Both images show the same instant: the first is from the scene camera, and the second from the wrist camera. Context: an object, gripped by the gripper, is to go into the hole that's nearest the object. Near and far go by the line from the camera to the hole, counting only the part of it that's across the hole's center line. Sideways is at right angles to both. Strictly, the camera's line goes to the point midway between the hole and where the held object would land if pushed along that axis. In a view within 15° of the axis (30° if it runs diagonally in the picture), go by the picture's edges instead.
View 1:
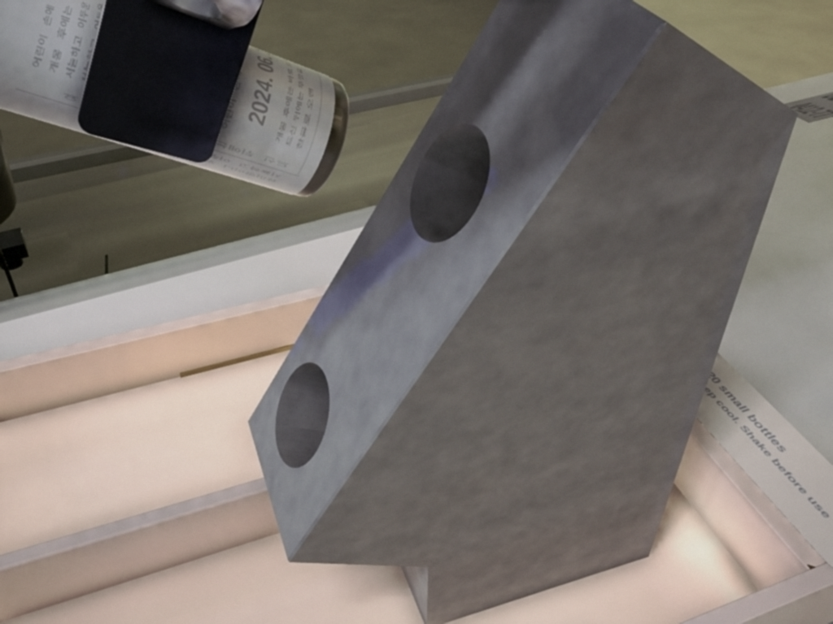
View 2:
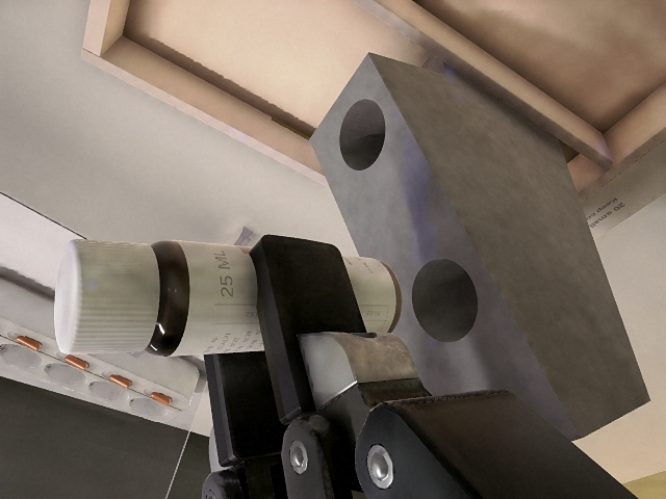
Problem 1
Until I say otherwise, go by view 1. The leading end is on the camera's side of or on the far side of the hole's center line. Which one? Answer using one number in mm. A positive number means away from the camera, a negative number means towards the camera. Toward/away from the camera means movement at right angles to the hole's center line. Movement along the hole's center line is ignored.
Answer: 2.2
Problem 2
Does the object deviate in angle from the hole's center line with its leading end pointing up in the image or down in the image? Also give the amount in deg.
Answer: 3 deg up
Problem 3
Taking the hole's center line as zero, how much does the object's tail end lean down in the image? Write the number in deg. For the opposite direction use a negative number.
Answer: 3
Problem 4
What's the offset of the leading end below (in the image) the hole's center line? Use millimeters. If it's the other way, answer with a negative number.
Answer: 1.3
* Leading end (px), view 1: x=324, y=141
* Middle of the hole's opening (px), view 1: x=447, y=182
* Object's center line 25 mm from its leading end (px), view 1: x=200, y=98
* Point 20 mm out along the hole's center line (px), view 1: x=372, y=152
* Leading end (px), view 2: x=374, y=300
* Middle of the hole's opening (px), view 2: x=442, y=300
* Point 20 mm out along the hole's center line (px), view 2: x=398, y=306
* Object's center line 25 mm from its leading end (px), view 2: x=302, y=299
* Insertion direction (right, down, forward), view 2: [0.79, -0.03, 0.61]
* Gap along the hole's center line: 29.6 mm
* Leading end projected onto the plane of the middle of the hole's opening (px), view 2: x=443, y=292
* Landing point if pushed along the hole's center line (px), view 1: x=440, y=186
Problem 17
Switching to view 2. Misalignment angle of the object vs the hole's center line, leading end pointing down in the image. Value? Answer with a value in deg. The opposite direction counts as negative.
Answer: 6
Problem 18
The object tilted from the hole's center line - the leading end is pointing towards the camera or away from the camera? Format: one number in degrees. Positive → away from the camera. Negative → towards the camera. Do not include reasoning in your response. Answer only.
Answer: 2
